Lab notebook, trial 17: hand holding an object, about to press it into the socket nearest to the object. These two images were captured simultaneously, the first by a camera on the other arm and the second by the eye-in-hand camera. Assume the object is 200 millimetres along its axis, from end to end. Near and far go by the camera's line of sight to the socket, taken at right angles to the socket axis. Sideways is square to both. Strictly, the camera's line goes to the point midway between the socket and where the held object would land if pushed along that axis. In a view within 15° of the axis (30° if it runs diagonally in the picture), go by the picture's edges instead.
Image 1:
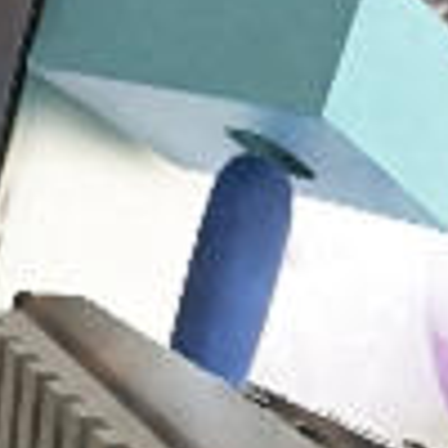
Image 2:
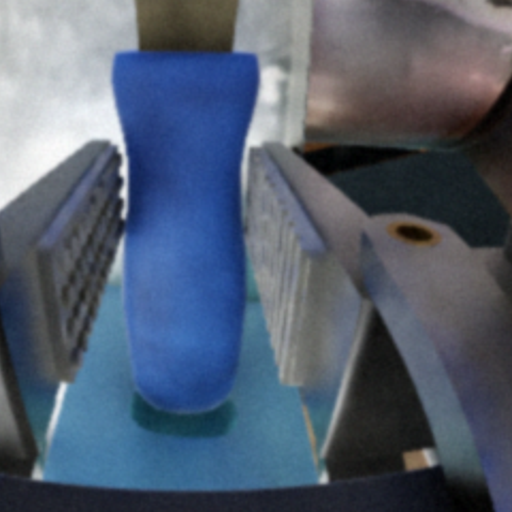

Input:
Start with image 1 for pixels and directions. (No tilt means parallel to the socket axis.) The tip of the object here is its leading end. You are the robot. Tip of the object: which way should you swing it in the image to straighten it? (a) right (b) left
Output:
a
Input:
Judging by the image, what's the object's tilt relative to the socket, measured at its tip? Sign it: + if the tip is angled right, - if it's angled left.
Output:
-5°
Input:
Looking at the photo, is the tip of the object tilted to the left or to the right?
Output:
To the left.
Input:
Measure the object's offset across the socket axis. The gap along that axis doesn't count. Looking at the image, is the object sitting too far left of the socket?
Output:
Yes
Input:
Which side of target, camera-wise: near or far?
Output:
Far.
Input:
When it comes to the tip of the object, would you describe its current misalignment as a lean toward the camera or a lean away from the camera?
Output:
Toward
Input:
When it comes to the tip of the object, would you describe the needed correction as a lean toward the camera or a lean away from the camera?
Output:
Away
